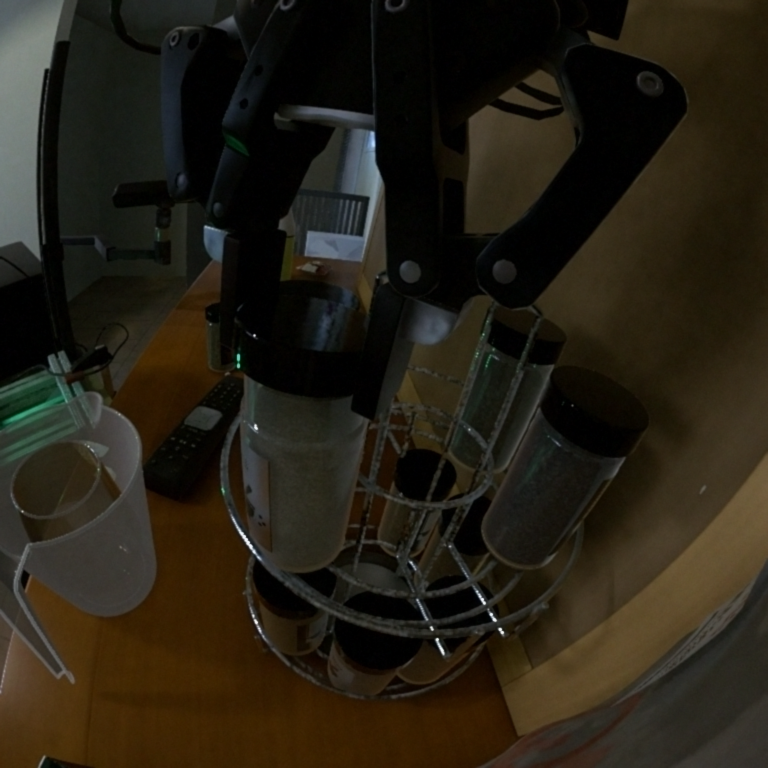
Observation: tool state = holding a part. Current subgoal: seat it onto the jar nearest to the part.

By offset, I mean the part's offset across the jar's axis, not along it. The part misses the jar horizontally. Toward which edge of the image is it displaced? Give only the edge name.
left

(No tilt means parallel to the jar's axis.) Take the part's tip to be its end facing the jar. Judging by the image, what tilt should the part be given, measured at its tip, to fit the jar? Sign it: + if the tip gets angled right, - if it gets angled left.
4°

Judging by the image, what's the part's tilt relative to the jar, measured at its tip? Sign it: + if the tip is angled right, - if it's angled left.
-4°

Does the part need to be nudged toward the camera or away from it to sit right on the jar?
Toward it

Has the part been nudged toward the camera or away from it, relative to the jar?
Away from it

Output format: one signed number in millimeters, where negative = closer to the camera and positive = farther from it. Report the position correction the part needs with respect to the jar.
-2

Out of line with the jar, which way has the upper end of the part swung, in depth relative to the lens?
Away from the lens

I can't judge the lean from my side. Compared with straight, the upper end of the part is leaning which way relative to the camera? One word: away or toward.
away
